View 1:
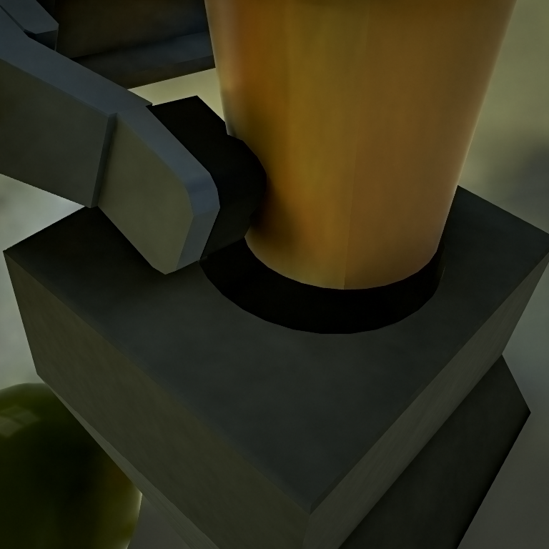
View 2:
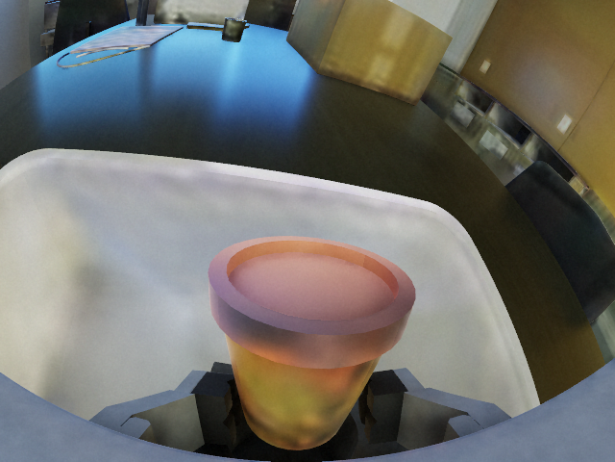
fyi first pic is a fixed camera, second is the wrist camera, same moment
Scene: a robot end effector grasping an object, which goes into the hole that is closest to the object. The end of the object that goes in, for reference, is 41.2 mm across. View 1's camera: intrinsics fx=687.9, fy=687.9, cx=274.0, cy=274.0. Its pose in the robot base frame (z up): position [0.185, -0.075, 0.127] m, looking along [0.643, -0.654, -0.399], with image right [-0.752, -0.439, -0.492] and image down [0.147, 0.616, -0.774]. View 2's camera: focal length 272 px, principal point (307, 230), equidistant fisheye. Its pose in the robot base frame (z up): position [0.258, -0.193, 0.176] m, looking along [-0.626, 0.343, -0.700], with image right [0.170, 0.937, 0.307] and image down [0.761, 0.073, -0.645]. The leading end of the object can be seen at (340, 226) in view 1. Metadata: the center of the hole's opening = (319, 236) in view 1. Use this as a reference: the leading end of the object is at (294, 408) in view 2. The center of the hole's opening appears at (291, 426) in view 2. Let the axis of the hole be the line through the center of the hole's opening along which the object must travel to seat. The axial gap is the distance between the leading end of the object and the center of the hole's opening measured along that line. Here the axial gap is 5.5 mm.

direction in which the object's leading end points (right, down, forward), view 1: [0.00, 0.77, 0.63]
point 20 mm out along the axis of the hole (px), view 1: (335, 146)
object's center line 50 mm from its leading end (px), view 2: (311, 286)
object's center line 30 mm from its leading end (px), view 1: (353, 62)
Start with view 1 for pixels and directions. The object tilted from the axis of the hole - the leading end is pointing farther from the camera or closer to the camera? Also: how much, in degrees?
closer, 5.3°
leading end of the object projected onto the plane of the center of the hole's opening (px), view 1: (336, 248)
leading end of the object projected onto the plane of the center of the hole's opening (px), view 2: (292, 418)
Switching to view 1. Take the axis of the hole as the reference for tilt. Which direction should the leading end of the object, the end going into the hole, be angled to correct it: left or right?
left
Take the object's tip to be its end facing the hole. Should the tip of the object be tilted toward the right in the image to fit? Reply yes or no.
no
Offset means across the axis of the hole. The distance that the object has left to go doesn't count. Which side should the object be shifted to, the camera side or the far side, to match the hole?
The far side, 2.6 mm.
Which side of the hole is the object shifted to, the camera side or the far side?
The camera side, 2.6 mm.
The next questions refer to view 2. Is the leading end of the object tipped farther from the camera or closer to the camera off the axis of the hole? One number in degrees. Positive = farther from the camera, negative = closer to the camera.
+7.4
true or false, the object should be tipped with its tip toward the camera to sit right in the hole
true
